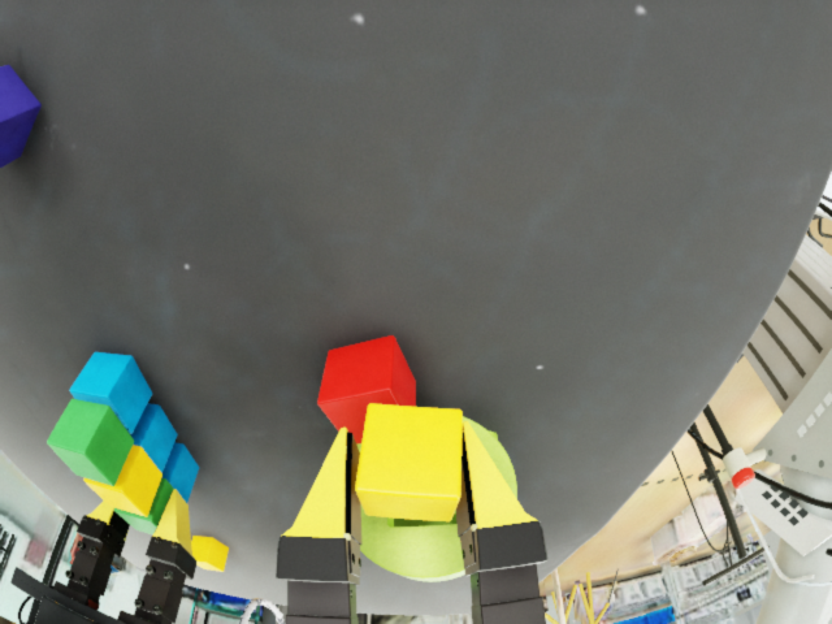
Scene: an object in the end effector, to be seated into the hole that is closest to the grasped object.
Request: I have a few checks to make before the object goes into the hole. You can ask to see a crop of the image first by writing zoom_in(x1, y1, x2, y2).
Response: zoom_in(340, 434, 530, 624)
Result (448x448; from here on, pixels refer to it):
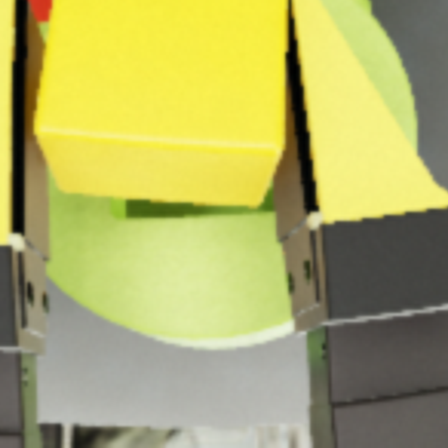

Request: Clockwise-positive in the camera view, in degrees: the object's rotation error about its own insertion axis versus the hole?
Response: 6°

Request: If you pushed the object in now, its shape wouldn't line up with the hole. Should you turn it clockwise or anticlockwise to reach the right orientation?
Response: Turn it anticlockwise.

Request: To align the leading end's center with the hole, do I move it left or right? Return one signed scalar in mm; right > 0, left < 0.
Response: 4

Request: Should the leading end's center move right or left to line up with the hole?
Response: right

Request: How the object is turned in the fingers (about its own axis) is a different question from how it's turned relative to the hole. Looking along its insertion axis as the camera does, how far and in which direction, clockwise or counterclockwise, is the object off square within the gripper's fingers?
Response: It's 6° clockwise off square in the fingers.

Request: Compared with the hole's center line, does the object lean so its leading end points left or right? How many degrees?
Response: 7° left

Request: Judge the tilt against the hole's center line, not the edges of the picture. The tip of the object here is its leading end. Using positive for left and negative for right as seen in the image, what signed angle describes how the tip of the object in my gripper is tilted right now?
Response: 7°
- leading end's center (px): [167, 109]
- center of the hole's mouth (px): [201, 129]
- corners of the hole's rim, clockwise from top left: [111, 51], [286, 40], [300, 210], [111, 219]
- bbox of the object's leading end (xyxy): [57, 14, 268, 208]
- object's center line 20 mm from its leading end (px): [167, 62]
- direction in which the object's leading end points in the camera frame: [-0.01, 0.68, 0.74]
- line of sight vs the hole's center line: 16°
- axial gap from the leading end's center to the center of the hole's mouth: 17 mm
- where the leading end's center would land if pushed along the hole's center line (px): [178, 137]
